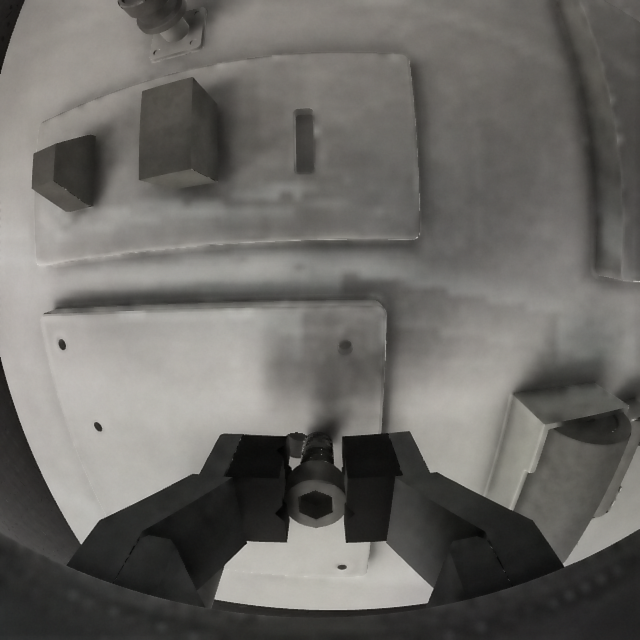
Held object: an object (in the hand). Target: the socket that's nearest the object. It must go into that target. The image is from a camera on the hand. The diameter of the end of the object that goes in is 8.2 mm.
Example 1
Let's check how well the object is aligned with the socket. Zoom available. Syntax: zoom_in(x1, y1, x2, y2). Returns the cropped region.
zoom_in(200, 400, 350, 550)
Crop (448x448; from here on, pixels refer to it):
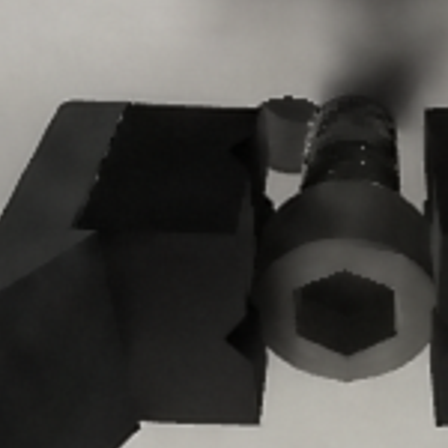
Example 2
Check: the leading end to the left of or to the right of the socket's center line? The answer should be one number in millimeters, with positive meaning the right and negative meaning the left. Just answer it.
5.6
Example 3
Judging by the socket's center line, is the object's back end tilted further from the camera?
no
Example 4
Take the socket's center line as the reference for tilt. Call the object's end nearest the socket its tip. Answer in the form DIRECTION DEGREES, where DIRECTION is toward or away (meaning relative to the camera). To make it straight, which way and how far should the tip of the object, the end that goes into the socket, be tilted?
toward 8
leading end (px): [352, 131]
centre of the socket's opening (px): [291, 137]
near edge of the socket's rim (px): [295, 98]
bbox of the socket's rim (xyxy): [244, 98, 338, 173]
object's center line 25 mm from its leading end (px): [346, 286]
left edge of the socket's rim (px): [244, 130]
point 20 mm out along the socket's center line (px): [267, 281]
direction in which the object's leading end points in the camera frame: [0.01, -0.09, 1.00]
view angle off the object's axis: 27°
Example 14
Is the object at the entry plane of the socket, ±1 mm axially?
yes
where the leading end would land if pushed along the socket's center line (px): [352, 126]
